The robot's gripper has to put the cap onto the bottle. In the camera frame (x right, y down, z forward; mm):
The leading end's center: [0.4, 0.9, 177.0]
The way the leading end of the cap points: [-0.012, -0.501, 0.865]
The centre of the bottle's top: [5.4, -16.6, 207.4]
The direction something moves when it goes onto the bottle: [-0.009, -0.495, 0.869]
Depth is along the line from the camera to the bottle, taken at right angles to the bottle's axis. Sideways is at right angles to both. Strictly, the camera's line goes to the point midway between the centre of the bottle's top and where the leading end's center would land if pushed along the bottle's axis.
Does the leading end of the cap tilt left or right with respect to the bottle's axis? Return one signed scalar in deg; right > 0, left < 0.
0
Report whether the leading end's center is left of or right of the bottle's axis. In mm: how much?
left, 5.3 mm
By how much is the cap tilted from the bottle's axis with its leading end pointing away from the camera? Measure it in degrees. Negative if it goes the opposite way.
0
